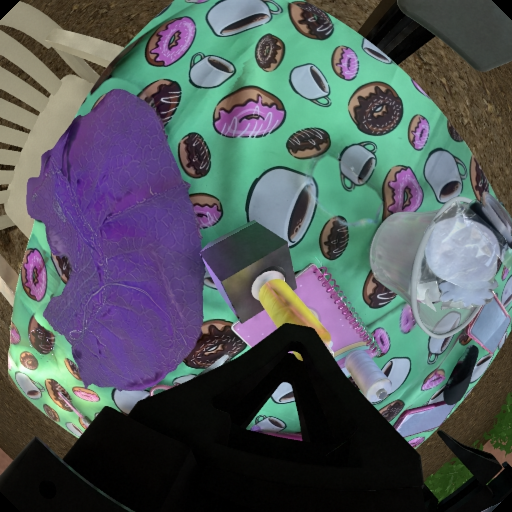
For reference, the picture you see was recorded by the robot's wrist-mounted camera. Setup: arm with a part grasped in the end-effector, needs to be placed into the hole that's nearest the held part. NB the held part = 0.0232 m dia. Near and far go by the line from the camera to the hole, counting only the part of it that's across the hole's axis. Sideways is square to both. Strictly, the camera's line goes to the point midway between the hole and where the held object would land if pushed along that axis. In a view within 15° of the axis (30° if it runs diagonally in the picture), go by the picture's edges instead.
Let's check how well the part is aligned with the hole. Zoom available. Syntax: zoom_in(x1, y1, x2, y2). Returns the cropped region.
zoom_in(210, 210, 330, 330)
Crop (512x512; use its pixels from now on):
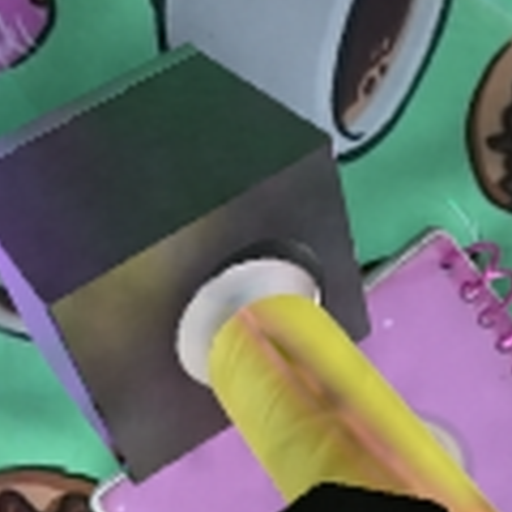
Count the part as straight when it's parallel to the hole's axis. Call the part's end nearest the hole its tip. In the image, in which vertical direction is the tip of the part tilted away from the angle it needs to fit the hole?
Up
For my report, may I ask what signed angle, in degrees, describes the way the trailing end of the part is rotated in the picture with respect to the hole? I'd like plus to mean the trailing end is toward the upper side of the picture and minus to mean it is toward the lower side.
-6°
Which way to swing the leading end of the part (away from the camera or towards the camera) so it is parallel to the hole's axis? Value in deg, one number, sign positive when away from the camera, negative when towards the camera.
-6
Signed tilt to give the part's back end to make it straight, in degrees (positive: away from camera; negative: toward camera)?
+6°
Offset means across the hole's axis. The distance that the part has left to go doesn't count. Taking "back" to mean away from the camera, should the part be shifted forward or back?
back
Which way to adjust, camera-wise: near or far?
Far.
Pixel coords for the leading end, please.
(248, 324)
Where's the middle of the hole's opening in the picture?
(254, 316)
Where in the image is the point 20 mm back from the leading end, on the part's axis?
(308, 404)
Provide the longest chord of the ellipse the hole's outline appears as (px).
172 px
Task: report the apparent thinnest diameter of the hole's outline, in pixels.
118 px
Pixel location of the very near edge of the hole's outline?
(209, 272)
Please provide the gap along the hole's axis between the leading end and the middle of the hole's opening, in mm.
6 mm
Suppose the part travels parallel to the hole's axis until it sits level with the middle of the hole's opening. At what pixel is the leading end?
(228, 304)
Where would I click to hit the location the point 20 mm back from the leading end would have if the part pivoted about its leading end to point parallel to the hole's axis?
(327, 400)
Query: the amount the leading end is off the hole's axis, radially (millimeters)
6 mm
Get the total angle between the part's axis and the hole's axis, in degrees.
8°
